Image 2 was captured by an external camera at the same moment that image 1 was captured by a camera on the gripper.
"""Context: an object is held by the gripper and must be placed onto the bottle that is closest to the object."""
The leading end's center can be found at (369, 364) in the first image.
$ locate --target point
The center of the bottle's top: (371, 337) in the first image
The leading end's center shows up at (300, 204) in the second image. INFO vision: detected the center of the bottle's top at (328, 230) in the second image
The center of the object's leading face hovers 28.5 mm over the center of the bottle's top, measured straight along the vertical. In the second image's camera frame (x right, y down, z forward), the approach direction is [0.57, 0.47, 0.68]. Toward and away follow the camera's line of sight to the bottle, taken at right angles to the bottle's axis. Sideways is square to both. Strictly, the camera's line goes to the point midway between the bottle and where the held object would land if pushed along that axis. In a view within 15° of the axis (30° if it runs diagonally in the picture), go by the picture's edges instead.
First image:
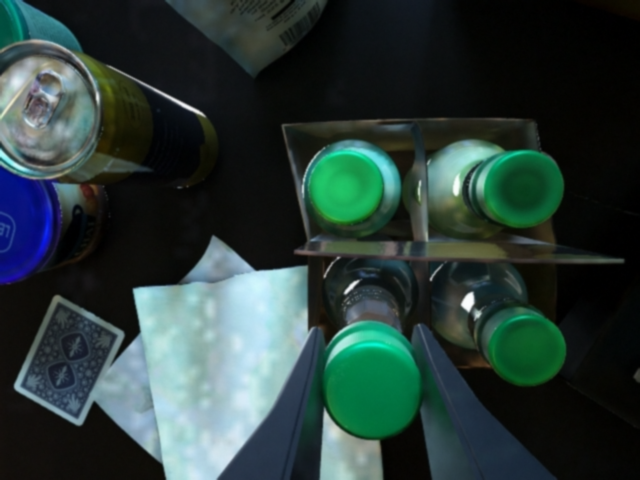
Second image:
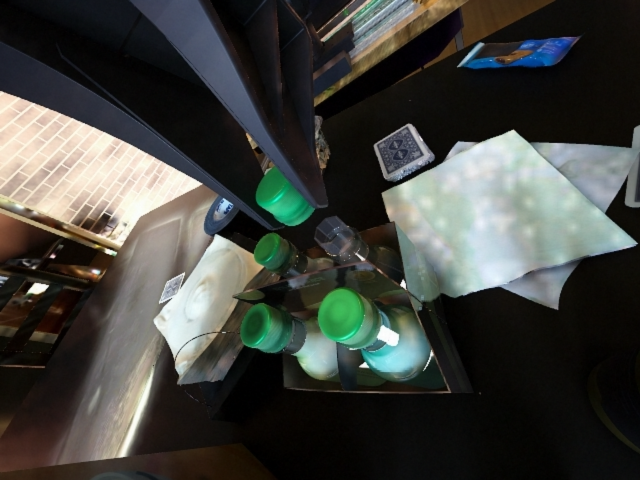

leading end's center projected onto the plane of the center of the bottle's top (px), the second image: (329, 231)
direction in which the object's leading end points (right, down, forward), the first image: [0.08, -0.07, 0.99]
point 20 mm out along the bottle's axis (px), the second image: (308, 212)
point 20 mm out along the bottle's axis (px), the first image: (372, 358)
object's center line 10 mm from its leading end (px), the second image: (286, 194)
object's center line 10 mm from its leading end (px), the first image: (370, 377)
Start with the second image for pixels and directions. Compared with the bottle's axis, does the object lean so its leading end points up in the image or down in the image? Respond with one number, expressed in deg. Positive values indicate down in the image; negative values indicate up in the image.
-3
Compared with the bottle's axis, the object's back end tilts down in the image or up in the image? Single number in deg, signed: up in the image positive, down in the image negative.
-3
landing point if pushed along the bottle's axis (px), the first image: (368, 333)
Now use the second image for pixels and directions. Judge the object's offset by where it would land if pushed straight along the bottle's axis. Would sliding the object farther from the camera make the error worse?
No
